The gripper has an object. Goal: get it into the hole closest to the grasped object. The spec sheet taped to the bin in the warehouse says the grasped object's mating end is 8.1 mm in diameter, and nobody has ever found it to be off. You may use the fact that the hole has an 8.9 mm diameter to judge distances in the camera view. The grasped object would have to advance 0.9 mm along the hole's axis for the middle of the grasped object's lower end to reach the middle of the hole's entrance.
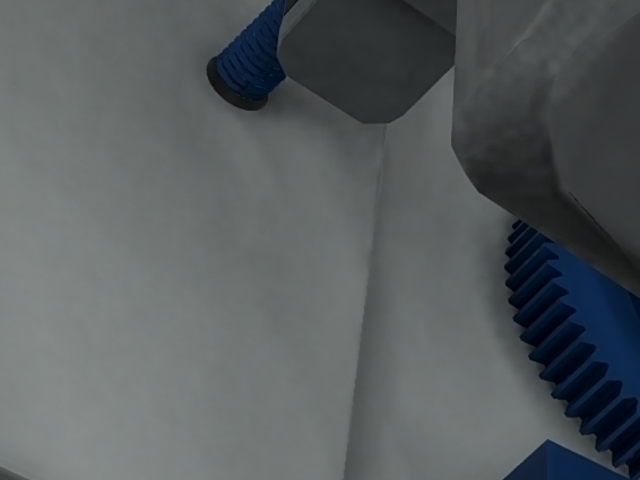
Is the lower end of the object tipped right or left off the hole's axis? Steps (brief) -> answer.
Lower end at [240, 77]
10 mm back along its center line: [288, 30]
If it were straight, that would be at [280, 27]
The difference has a component of 7.9 px right
At about 7.93 px/mm, that's 7.9 / 7.93 = 1.0 mm
Its back end leans asin(1.0 / 10) = 6° that way, so its lower end points left
Answer: left
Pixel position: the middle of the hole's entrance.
[237, 82]
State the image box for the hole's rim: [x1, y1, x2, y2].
[207, 55, 267, 109]
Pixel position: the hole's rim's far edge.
[250, 66]
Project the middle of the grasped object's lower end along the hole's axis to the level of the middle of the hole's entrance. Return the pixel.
[237, 81]
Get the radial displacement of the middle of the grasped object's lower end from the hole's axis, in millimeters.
0.2
